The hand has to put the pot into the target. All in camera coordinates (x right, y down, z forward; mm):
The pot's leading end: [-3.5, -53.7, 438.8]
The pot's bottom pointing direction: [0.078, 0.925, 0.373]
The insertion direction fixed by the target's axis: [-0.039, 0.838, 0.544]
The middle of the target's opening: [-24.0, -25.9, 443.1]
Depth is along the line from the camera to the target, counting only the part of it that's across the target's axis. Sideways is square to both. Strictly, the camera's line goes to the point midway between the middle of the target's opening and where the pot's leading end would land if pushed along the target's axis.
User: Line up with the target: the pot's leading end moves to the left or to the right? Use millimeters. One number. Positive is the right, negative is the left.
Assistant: -19.7

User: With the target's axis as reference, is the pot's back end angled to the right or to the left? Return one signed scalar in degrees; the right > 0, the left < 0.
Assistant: -6

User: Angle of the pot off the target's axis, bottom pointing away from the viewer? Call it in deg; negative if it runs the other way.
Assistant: -11

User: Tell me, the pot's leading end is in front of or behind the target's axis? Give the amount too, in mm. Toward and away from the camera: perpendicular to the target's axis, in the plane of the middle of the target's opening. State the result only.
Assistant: 11.3 mm behind
